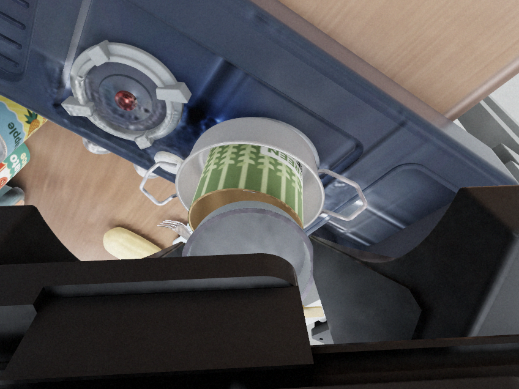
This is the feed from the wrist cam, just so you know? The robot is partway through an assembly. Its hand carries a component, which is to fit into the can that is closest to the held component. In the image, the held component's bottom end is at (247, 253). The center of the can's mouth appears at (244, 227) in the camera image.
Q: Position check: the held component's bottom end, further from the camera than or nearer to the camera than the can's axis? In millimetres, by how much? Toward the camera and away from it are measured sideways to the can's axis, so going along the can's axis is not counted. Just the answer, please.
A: 1 mm nearer

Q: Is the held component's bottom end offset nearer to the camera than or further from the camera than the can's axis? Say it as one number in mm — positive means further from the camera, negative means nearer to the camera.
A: -1

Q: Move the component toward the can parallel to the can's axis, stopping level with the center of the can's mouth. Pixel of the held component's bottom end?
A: (251, 227)

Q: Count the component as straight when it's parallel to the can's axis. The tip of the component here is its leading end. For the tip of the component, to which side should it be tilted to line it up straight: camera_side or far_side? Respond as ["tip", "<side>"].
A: ["tip", "camera_side"]

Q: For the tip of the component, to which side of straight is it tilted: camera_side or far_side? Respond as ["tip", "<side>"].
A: ["tip", "far_side"]

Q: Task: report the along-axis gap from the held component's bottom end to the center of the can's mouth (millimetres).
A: 14

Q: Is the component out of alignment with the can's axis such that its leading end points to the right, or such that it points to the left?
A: Left

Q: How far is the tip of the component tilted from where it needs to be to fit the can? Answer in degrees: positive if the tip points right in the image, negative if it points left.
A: -7°
